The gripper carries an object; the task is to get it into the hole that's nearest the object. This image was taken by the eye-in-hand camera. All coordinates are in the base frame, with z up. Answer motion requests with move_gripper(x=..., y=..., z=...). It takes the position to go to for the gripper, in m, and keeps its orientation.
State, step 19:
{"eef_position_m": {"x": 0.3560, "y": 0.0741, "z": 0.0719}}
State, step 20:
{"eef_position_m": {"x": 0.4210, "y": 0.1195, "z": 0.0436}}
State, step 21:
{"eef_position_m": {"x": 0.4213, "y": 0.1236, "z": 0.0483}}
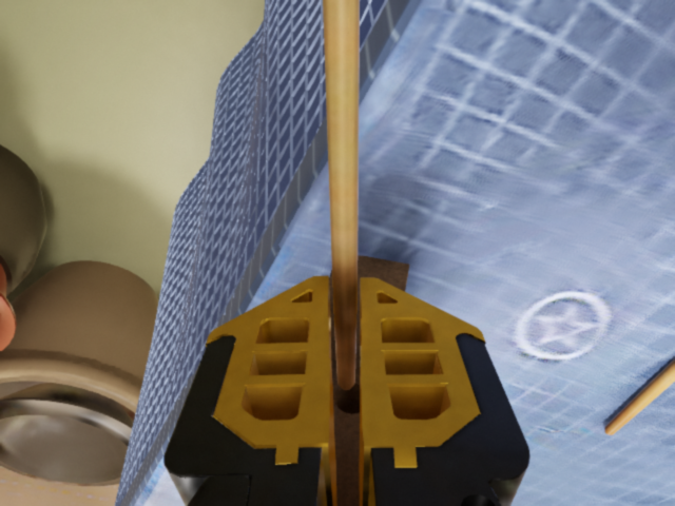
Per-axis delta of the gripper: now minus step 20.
{"x": 0.0003, "y": 0.0041, "z": 0.0047}
